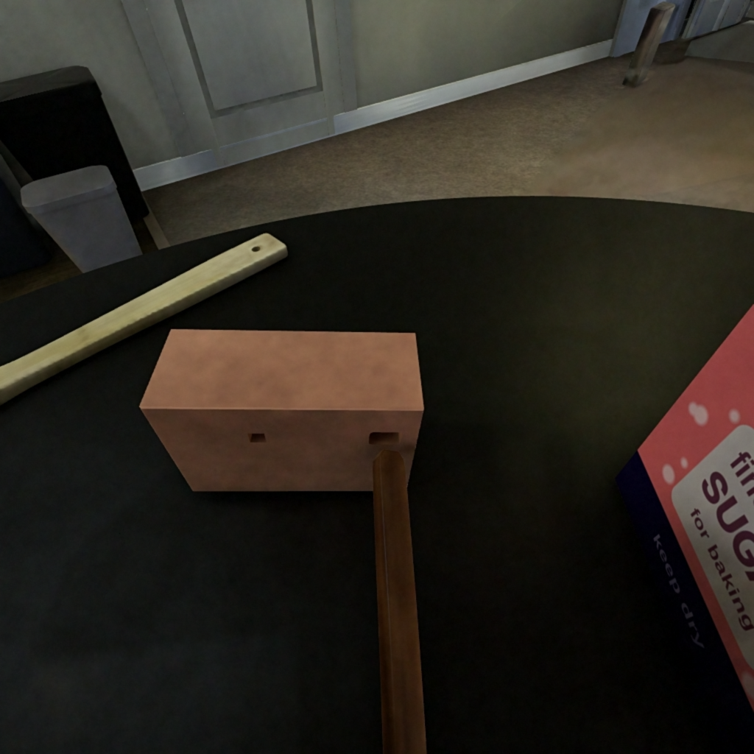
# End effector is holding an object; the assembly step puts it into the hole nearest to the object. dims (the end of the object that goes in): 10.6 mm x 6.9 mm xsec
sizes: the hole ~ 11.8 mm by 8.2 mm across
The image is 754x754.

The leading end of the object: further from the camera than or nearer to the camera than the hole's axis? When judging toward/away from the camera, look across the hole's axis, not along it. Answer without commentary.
further
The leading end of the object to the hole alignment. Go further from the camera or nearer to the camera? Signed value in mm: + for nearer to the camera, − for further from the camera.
3.7
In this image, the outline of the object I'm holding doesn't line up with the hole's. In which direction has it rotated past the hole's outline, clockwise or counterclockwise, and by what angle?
Clockwise, 22°.
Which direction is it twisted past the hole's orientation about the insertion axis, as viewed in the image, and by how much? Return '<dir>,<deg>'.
clockwise,22
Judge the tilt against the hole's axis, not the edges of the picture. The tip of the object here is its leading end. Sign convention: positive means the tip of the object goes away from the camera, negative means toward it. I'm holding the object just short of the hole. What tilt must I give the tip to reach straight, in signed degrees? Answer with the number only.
5
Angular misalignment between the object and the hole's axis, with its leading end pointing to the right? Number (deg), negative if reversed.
0
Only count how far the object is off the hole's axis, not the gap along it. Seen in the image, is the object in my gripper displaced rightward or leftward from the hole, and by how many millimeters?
Rightward, 0.8 mm
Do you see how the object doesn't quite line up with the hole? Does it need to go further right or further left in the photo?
It needs to go further left.
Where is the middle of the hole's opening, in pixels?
[385, 438]
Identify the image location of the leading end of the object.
[387, 452]
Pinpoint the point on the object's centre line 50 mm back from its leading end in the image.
[395, 609]
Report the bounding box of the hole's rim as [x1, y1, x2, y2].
[368, 432, 402, 444]
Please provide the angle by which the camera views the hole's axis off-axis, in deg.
58°
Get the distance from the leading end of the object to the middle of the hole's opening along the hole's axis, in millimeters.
3.7 mm
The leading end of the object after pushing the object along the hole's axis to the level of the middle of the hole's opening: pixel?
[387, 443]
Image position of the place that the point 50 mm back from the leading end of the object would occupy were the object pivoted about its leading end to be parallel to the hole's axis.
[394, 606]
